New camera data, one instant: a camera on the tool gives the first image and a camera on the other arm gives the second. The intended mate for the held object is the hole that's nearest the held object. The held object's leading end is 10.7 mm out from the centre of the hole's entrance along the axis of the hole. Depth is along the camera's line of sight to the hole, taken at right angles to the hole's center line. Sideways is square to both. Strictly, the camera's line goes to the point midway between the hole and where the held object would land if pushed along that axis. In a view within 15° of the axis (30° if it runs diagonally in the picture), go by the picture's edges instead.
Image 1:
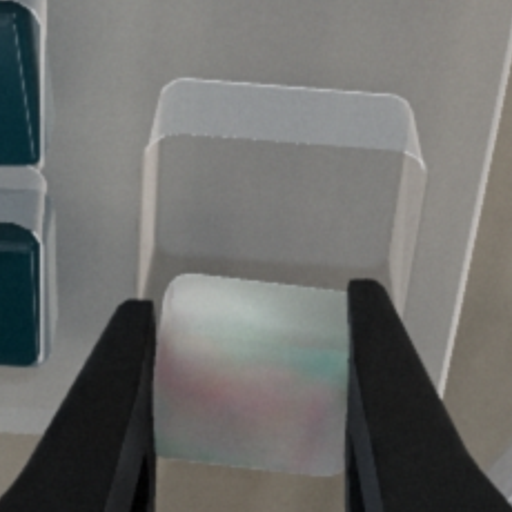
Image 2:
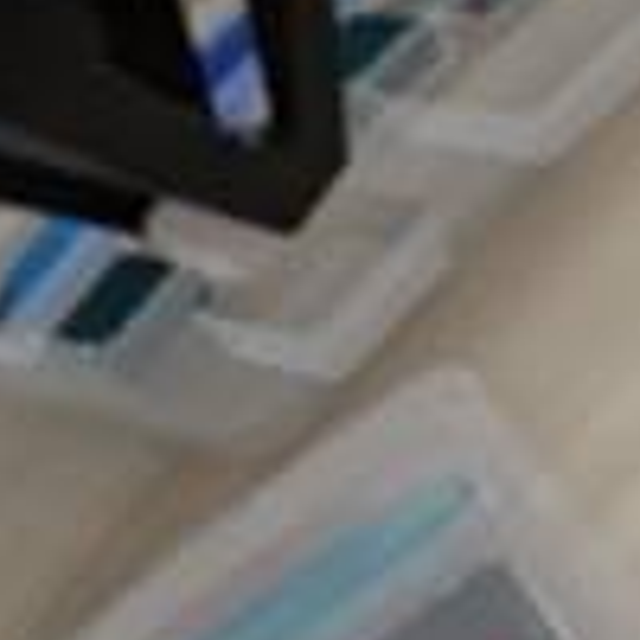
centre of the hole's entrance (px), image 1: x=277, y=247
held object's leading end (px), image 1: x=260, y=342
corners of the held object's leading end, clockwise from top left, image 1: x=170, y=262, x=375, y=286, x=343, y=416, x=150, y=394
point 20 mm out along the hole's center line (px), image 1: x=275, y=380
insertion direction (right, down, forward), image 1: [0.01, -0.61, 0.79]
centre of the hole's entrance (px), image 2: x=307, y=255
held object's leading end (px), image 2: x=253, y=227
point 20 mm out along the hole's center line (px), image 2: x=249, y=168
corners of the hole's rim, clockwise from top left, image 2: x=307, y=179, x=437, y=202, x=309, y=340, x=184, y=311
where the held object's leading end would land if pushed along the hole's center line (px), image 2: x=284, y=273
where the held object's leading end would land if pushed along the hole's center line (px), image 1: x=261, y=273
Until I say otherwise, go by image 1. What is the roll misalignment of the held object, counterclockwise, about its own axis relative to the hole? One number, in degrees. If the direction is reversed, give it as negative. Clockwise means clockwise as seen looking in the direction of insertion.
-4
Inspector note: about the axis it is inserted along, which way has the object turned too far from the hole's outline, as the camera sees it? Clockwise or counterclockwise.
clockwise
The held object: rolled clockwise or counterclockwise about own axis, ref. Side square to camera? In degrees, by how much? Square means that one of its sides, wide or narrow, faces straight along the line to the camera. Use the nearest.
clockwise, 8 degrees
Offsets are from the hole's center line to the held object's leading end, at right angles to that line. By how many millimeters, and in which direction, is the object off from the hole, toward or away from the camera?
4 mm away from the camera
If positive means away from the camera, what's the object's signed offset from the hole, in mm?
+4 mm
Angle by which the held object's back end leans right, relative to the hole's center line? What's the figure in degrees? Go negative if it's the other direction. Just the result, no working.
0
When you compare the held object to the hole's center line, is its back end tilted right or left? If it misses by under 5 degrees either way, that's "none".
none
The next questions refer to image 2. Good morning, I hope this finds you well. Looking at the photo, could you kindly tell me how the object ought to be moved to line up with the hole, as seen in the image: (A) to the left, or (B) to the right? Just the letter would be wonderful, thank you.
B
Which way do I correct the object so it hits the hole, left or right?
right
